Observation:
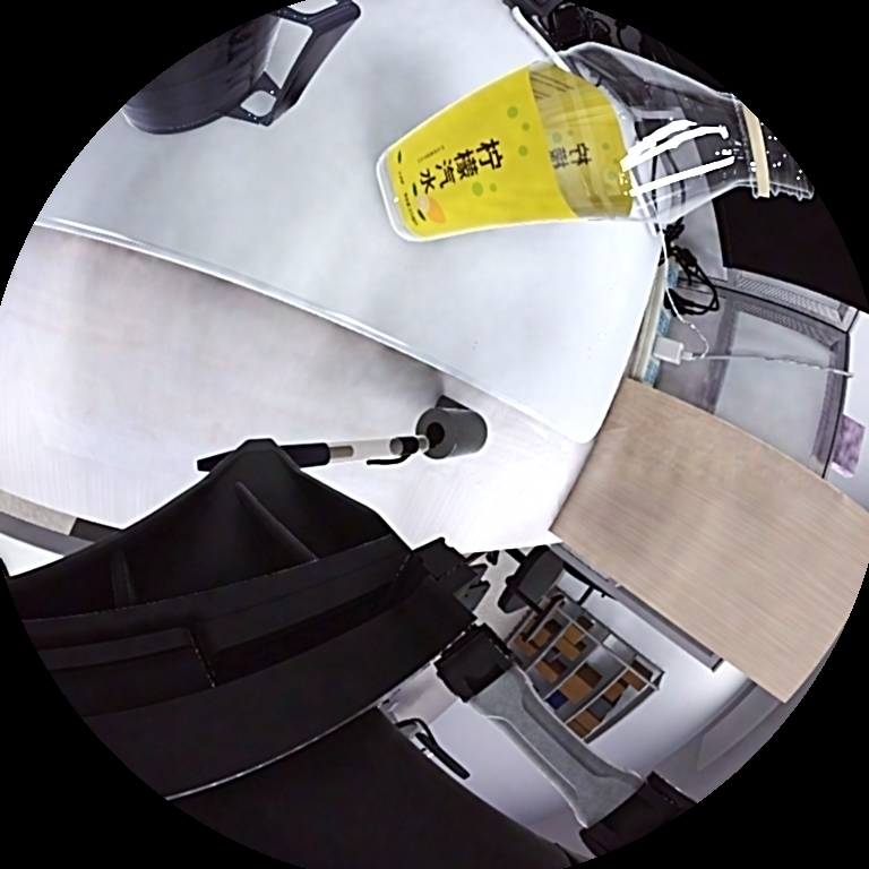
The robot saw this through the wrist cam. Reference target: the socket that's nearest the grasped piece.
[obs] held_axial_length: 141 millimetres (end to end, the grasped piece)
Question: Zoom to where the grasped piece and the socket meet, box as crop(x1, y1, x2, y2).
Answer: crop(360, 390, 480, 510)
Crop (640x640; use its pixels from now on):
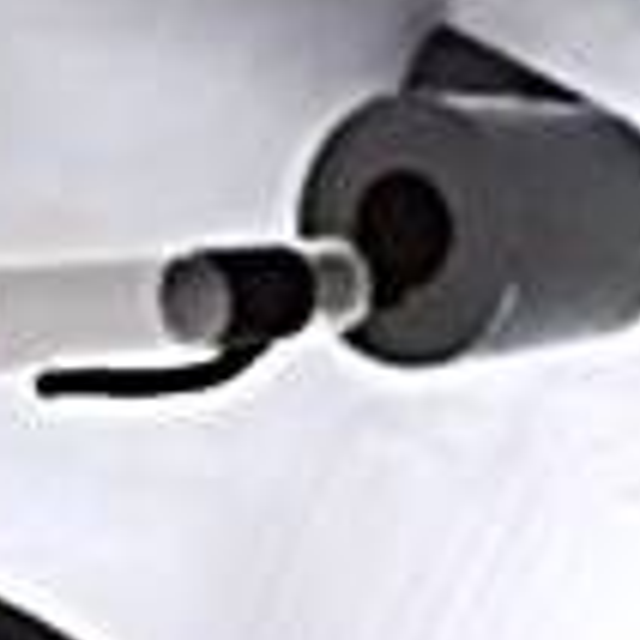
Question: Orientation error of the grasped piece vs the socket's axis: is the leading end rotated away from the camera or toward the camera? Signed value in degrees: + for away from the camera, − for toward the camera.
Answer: -1
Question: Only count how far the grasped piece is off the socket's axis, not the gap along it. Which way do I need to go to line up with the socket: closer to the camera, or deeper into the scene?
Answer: Closer to the camera.
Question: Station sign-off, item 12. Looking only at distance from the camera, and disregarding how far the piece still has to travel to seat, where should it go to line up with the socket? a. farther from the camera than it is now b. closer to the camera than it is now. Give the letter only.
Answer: b
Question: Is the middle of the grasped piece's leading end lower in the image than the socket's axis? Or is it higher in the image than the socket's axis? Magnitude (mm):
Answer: 5.7 mm lower
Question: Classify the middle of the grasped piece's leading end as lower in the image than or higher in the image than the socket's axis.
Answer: lower
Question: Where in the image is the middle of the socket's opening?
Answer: (401, 232)
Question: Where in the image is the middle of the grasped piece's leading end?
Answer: (387, 280)
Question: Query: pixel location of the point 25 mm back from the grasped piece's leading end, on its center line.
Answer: (249, 293)
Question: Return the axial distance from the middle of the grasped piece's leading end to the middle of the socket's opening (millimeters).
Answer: 0.5
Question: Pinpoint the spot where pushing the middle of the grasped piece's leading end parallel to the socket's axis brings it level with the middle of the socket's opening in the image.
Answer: (389, 280)
